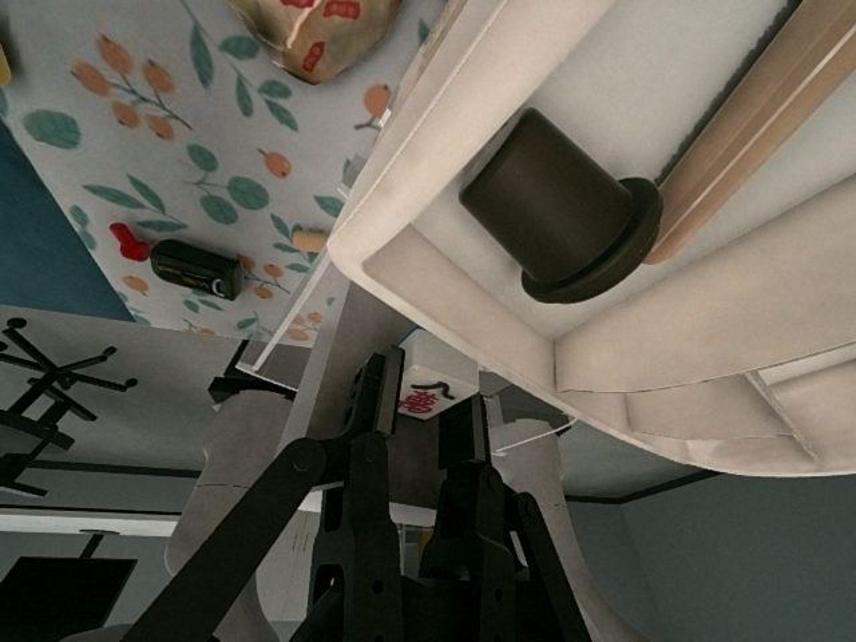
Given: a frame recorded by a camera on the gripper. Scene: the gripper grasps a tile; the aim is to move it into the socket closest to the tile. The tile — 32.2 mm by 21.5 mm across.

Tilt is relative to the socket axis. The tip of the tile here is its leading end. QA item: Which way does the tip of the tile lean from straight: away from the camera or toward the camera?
The tip leans 7° away from the camera.
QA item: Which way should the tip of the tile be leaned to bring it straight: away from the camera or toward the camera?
The tip should be leaned 7° toward the camera.
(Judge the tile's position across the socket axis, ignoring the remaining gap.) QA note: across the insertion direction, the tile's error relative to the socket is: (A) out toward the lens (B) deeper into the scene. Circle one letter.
A
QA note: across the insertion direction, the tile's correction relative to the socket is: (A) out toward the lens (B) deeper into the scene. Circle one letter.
B
